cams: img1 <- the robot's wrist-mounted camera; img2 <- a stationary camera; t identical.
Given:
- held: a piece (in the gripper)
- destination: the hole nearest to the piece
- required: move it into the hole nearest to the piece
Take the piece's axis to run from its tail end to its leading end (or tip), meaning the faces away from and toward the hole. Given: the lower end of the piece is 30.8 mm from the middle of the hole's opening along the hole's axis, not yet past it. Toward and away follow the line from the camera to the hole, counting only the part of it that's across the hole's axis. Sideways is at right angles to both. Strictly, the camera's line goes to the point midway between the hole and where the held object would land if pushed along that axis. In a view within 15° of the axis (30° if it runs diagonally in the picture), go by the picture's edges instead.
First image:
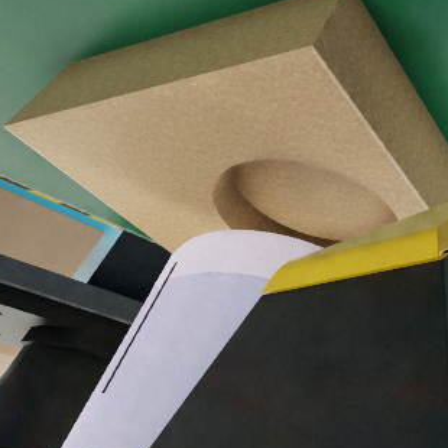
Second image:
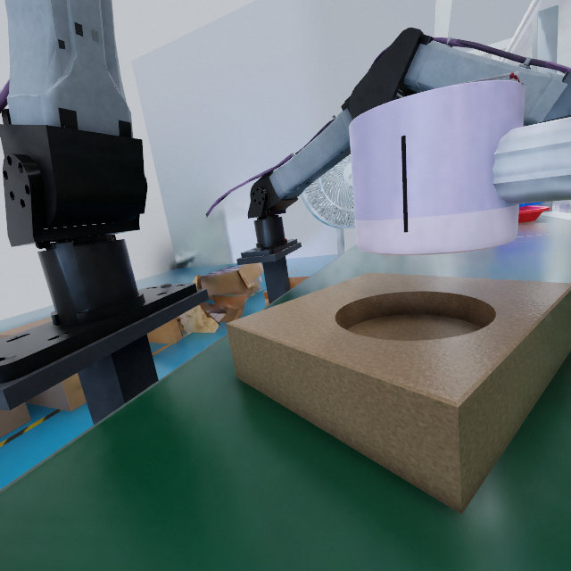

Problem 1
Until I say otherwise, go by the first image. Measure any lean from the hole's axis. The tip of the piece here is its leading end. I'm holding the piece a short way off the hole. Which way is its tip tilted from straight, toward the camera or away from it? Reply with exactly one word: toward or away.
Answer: away
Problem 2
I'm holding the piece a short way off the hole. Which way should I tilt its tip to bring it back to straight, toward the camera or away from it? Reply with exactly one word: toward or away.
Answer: toward
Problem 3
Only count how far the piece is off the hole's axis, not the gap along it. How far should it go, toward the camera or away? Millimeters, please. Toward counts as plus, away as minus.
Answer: -11.2 mm
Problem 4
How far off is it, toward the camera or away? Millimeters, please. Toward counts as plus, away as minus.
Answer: +11.2 mm
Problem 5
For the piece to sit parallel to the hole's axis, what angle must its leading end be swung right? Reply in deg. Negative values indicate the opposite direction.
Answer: 1.3
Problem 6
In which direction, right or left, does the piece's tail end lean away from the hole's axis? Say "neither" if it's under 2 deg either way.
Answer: neither
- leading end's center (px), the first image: (279, 286)
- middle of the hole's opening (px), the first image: (308, 221)
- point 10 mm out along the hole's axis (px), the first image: (298, 245)
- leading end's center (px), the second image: (429, 243)
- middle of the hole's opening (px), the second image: (408, 311)
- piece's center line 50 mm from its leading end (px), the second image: (428, 122)
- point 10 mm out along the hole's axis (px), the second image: (407, 290)
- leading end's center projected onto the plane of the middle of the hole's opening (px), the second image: (432, 308)
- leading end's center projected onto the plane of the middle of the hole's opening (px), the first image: (313, 205)
